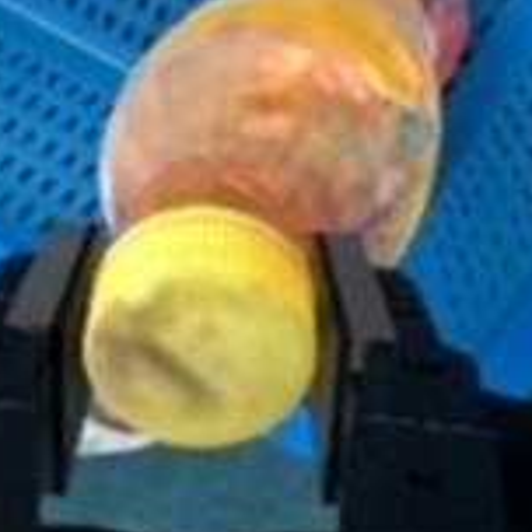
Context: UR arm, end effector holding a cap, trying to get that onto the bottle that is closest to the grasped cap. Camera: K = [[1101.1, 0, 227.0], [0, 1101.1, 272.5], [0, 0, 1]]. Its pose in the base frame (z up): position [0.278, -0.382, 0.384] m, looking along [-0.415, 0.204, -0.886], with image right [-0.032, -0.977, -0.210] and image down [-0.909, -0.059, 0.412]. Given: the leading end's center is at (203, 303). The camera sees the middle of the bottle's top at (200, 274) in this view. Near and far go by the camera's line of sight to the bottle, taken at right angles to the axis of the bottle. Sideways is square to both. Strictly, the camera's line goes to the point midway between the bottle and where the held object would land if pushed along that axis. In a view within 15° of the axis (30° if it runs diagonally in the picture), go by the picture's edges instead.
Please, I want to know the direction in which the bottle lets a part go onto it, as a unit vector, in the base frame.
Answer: [0.00, 0.00, -1.00]

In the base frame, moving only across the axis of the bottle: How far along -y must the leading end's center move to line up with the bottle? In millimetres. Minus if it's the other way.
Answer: -5.8

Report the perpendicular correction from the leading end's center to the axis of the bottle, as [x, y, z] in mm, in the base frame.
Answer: [-5.8, 5.8, 0.0]

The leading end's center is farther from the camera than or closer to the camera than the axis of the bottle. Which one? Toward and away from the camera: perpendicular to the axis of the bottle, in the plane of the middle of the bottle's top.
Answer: closer

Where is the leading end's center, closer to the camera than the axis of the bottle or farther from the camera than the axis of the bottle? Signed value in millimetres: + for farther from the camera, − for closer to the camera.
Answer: -7.9

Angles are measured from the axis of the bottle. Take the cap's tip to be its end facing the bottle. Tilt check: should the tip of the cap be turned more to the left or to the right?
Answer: right

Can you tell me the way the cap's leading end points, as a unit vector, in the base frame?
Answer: [0.12, 0.20, -0.97]
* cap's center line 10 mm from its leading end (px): (202, 345)
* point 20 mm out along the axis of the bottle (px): (168, 332)
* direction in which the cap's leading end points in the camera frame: [0.00, -0.52, 0.85]
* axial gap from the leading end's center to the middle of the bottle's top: 21.5 mm
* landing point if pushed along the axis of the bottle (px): (235, 242)
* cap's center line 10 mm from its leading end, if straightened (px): (186, 337)
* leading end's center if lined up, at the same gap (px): (165, 337)
